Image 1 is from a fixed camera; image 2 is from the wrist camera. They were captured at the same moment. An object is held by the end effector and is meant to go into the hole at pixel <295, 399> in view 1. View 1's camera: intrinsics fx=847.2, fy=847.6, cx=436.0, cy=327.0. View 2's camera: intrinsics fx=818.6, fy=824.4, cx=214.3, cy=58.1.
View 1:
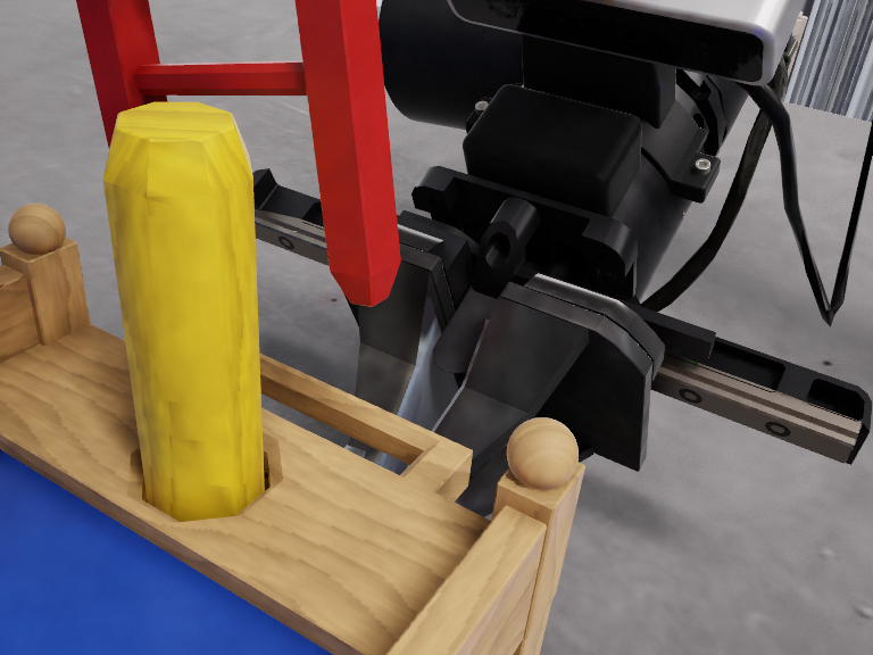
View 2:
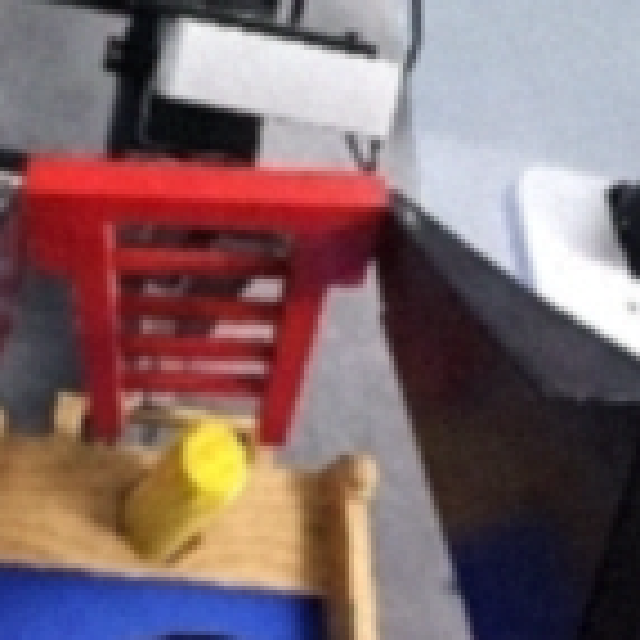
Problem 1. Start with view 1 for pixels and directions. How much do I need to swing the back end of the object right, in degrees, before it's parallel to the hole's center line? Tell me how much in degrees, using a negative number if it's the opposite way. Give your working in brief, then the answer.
Bottom at [260, 284]
30 mm back along its center line: [226, 71]
If it were straight, that would be at [253, 79]
The difference has a component of 29.2 px left
At about 7.92 px/mm, that's 29.2 / 7.92 = 3.7 mm
Its back end leans asin(3.7 / 30) = 7° that way, so its bottom points right
Answer: 7
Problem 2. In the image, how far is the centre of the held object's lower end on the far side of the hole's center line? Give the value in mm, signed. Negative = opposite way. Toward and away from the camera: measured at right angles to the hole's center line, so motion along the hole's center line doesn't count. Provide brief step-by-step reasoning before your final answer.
View 1: bottom at [260, 284], hole at [295, 399]
View 2: bottom at [189, 435], hole at [166, 433]
Let g be the gap along the axis, d the offset away from view 1's camera, and s the offset to the right in view 1
s ≈ -4.9 mm
In view 1 it looks 16.7 mm out along the axis: 0.79 g + 0.61 d + 0.01 s = 16.7
In view 2 it looks 4.9 mm across the axis (right is positive): -0.96 d + 0.29 s = 4.9
Solving: g = 26.3 mm, d = -6.6 mm
Answer: -6.6
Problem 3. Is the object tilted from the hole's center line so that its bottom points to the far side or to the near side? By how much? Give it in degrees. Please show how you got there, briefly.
If it were straight, the object would be seen about 60° from end-on
It's seen about 72° from end-on
Its back end leans 72 - 60 = 12° to the far side, so its bottom points to the near side
Answer: 12 deg to the near side
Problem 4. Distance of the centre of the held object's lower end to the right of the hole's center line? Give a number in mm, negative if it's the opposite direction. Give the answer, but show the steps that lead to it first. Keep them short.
Bottom at [260, 284], hole at [295, 399]
Gap along the axis ≈ 26.3 mm
Pushed straight in, it lands at [265, 425]
Its miss has a component of 30.3 px left
Scale that way ≈ 6.13 px/mm
Offset = 30.3 / 6.13 = 4.9 mm
Answer: -4.9
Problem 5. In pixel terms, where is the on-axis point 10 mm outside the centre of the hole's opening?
[294, 350]
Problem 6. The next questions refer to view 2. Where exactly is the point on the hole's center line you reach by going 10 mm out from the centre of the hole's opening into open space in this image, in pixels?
[174, 421]
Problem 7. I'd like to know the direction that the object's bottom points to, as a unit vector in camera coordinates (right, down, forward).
[-0.05, 0.72, 0.70]
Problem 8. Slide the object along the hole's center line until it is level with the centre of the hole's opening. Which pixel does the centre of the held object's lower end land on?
[165, 465]
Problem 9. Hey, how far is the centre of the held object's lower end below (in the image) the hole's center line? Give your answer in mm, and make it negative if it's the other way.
8.3
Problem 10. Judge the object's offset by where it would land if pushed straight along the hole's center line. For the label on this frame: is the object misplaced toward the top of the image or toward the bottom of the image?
Bottom
